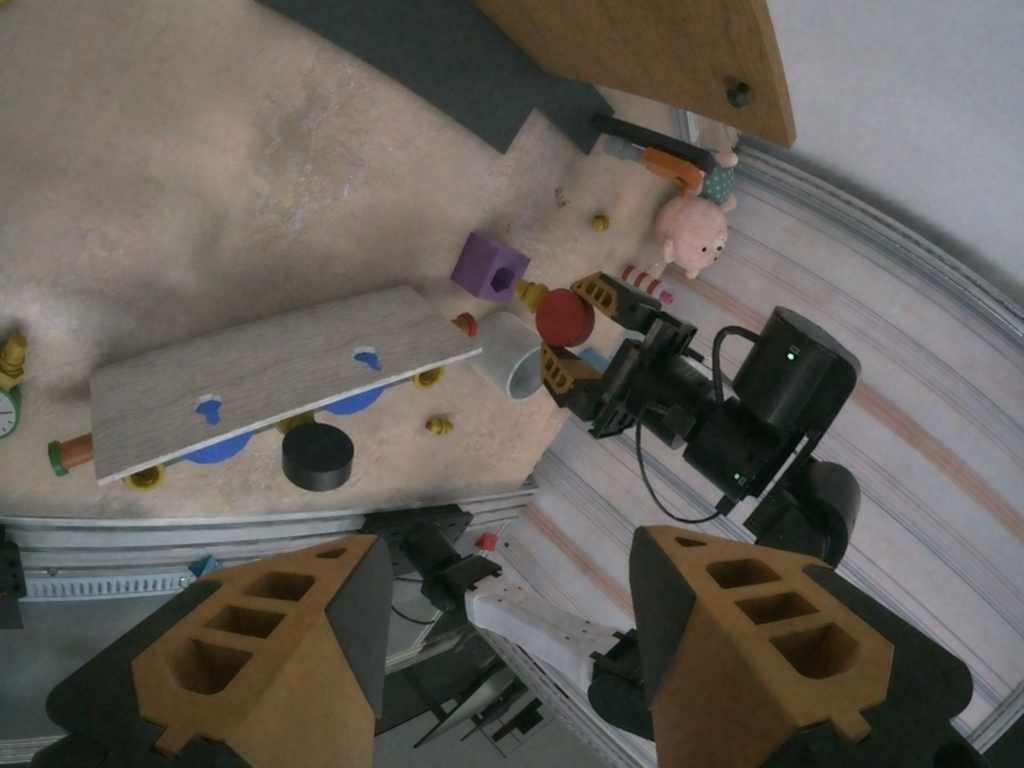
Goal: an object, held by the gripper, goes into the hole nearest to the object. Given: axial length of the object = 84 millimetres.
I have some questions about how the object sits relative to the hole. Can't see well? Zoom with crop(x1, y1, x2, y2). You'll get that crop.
crop(470, 220, 620, 370)
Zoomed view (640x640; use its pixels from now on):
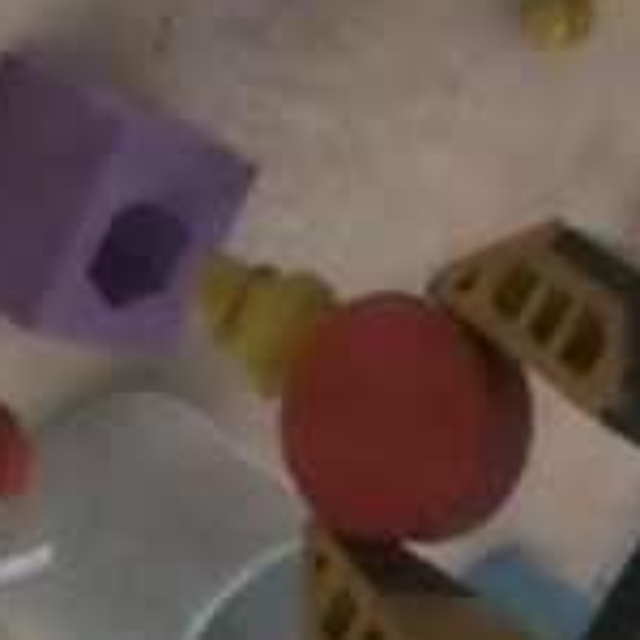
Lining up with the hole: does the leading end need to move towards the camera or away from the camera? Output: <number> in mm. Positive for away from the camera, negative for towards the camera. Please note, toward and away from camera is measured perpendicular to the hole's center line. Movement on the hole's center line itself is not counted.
1.0
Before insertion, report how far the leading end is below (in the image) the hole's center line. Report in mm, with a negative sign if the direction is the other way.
-3.2
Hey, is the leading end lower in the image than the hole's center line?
no
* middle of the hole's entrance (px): [140, 251]
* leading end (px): [206, 278]
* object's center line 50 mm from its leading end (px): [372, 394]
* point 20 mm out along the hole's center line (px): [200, 292]
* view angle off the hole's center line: 49.9°
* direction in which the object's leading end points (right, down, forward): [-0.64, -0.57, 0.51]
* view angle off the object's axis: 52.4°
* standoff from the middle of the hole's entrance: 19.9 mm
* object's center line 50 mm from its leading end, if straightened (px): [372, 391]
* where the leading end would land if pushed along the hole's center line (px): [146, 238]
